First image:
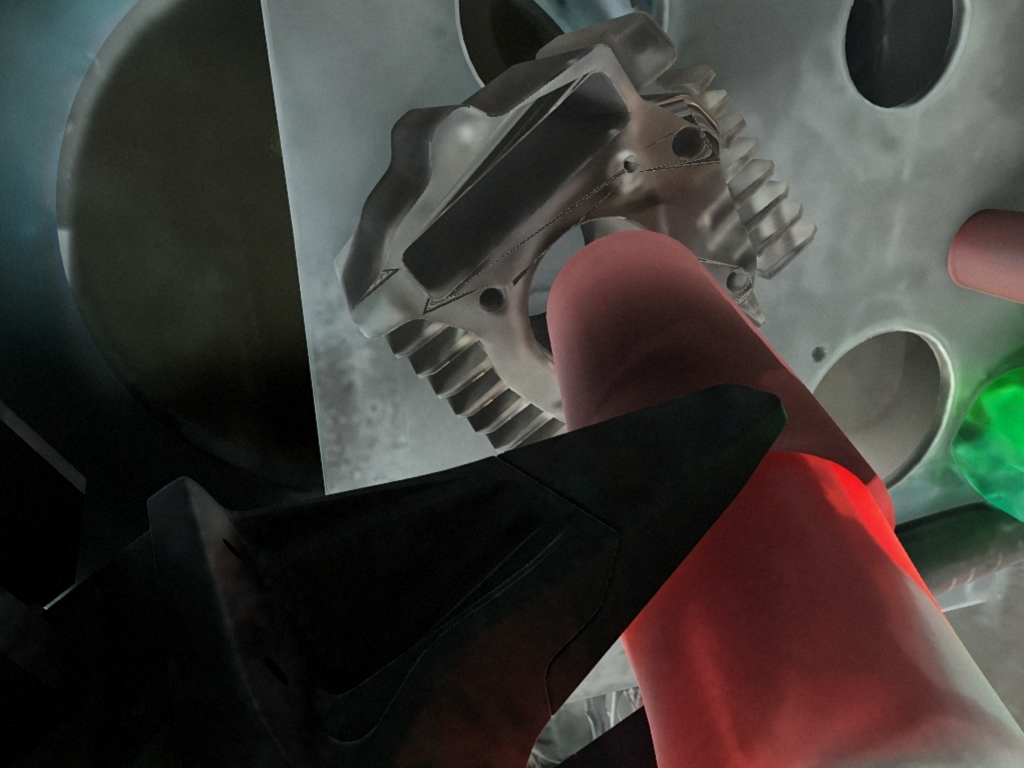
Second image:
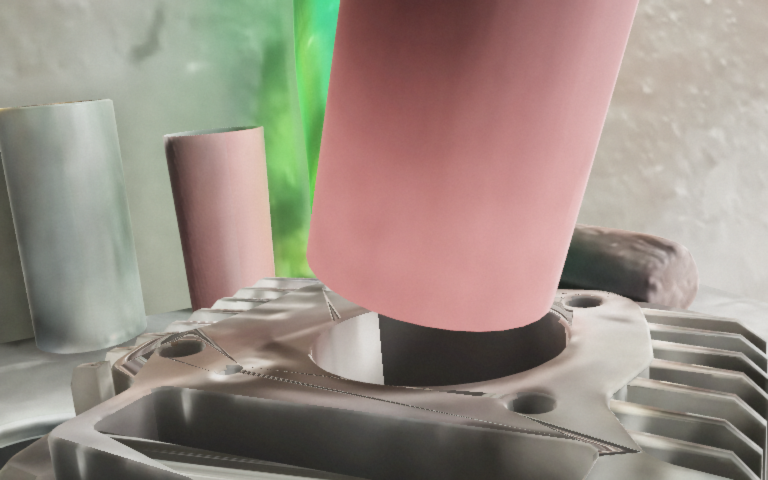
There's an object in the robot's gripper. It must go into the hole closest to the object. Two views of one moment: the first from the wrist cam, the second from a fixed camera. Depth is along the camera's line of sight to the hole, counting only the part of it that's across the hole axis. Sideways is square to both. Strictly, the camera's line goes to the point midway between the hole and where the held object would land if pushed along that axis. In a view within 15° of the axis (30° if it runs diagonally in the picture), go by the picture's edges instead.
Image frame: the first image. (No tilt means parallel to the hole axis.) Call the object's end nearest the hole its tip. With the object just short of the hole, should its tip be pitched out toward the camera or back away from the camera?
Out toward the camera
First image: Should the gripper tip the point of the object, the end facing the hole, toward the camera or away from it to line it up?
Toward the camera
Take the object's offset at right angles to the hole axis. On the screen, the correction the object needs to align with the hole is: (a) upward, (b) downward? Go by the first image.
(b) downward
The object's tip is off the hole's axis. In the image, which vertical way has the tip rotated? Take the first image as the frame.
Up
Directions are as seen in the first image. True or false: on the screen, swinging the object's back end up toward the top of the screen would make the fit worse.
False
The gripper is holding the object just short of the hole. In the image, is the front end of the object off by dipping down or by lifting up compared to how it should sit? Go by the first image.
up
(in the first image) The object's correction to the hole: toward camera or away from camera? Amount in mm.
Toward camera, 1 mm.
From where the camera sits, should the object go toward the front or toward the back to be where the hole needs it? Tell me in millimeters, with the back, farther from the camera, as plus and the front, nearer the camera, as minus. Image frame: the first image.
-1 mm
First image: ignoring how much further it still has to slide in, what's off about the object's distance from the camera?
it's too far
